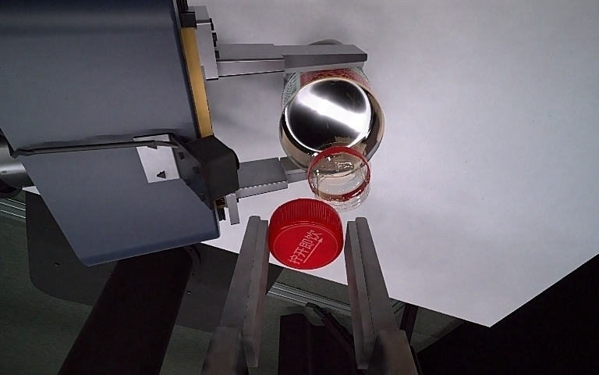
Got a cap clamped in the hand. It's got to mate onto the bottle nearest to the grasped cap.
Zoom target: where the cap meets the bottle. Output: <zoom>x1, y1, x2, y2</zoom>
<zoom>190, 80, 420, 310</zoom>
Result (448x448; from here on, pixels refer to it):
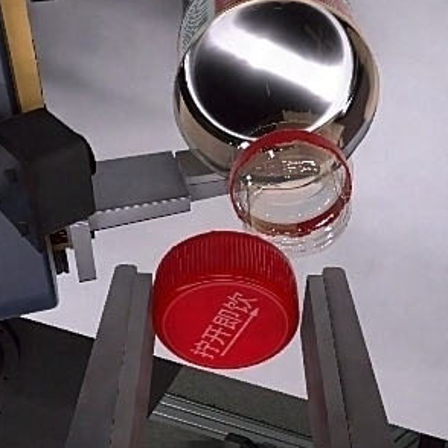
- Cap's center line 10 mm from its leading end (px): [225, 317]
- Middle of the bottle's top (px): [295, 219]
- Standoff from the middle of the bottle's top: 19 mm
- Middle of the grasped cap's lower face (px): [225, 282]
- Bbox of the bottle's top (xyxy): [242, 175, 349, 259]
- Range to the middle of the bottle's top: 15.5 cm
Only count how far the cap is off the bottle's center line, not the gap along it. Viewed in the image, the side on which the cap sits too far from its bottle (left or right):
Left
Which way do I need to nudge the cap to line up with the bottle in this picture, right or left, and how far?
Right, 17 mm
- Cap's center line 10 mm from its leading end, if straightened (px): [226, 317]
